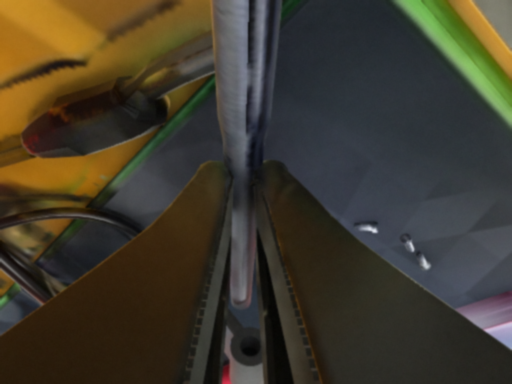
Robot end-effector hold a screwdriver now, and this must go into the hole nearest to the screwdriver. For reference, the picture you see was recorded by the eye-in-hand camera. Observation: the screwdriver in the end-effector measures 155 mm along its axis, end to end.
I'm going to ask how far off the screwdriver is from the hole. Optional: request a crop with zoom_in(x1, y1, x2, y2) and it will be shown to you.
zoom_in(170, 234, 320, 384)
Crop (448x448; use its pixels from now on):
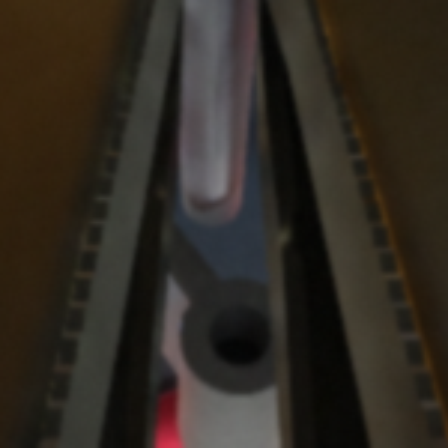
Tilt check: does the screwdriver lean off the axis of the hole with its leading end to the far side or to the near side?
far side
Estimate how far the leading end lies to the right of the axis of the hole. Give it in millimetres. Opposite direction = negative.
-5
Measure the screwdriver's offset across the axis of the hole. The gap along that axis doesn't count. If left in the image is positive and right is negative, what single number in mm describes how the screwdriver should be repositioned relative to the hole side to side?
-5 mm
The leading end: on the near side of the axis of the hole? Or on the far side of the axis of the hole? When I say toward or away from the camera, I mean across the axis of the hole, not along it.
far side
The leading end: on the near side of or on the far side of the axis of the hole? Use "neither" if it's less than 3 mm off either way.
far side
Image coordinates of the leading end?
(211, 197)
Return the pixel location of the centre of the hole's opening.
(239, 334)
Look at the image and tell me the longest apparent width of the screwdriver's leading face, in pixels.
60
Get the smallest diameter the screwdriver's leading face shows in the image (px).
58
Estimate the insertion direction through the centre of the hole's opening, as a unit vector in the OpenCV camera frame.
[-0.05, 0.66, 0.75]
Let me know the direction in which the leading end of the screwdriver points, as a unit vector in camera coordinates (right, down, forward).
[-0.03, 0.48, 0.87]
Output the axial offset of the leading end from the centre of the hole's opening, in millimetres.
21
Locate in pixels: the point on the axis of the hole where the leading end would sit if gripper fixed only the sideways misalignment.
(247, 259)
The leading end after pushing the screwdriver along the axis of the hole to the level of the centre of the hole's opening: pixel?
(208, 276)
